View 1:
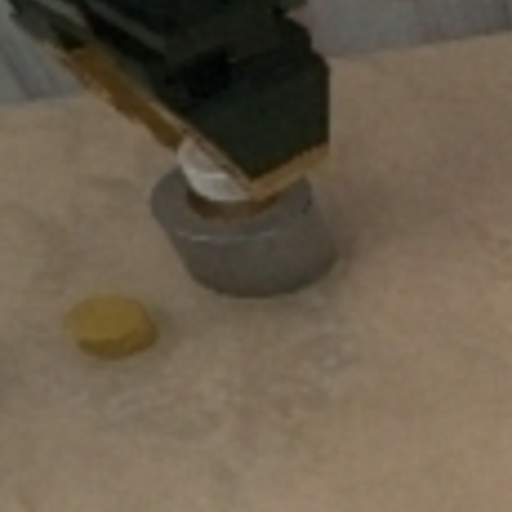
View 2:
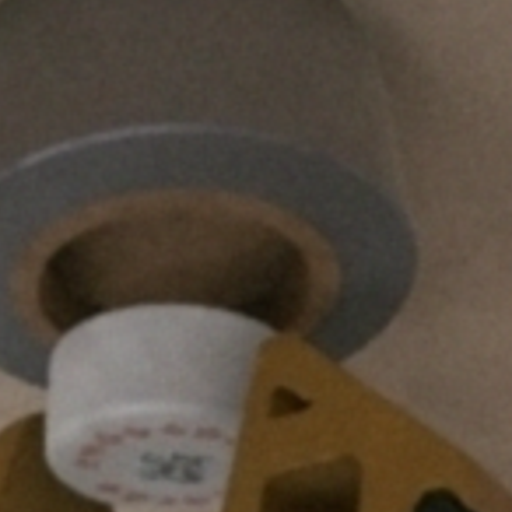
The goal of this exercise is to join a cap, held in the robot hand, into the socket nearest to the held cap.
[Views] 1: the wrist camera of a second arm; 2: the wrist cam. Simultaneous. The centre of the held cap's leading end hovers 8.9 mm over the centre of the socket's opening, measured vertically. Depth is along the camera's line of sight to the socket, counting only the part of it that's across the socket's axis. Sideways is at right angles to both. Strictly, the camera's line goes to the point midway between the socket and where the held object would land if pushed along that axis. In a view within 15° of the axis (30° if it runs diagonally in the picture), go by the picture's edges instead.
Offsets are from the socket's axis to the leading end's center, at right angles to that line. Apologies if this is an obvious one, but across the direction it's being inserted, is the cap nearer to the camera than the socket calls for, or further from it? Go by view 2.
further

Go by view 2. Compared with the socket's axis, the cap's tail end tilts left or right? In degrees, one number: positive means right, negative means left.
-4

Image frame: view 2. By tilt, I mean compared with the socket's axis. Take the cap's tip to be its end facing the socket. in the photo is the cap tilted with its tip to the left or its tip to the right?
right
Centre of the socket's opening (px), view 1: [232, 195]
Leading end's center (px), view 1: [232, 177]
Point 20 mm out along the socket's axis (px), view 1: [210, 154]
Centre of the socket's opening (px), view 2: [175, 294]
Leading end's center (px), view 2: [176, 371]
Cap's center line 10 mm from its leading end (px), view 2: [173, 446]
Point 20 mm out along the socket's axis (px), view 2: [182, 440]
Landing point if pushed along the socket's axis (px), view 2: [173, 310]
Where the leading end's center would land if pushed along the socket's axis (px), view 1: [242, 194]

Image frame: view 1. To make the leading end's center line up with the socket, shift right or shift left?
Left

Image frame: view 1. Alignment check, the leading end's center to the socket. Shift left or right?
Left
